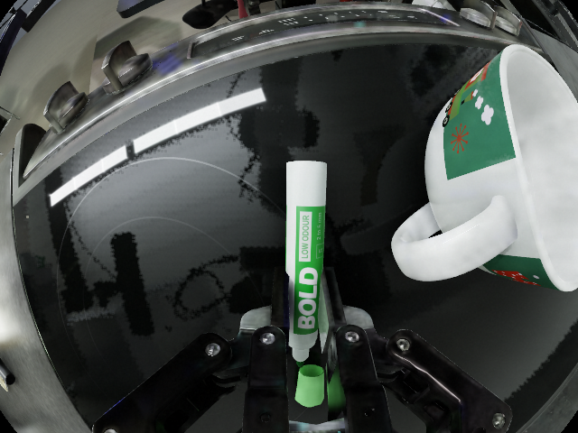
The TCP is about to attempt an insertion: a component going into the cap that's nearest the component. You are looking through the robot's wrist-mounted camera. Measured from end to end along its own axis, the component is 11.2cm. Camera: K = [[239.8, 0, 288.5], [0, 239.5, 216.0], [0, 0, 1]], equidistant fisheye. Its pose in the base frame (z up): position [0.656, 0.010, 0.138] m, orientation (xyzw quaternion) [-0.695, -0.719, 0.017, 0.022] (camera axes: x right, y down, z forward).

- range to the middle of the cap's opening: 15.5 cm
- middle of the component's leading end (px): (299, 366)
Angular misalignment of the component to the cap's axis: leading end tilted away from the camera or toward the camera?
away
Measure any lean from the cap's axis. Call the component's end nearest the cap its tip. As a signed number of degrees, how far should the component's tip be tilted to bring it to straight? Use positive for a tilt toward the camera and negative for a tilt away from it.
+10°
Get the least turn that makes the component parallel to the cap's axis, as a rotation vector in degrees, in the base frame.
[0, -10, 0]
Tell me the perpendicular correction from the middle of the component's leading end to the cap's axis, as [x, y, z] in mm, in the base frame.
[-0.1, 7.4, -3.5]
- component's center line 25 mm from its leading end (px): (301, 333)
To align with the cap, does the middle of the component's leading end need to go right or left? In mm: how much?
7 mm right
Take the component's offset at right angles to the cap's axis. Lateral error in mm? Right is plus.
-7 mm
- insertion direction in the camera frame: [-0.02, 1.00, -0.05]
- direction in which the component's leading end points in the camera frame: [-0.02, 0.99, 0.11]
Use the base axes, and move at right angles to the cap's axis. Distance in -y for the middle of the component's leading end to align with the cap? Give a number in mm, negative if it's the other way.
-7
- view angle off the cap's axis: 56°
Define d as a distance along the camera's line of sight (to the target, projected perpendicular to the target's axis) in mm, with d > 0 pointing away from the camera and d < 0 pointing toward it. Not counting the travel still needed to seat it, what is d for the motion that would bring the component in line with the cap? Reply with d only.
4
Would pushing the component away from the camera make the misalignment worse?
No
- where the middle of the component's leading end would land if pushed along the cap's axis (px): (299, 373)
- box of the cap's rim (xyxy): [300, 364, 322, 376]
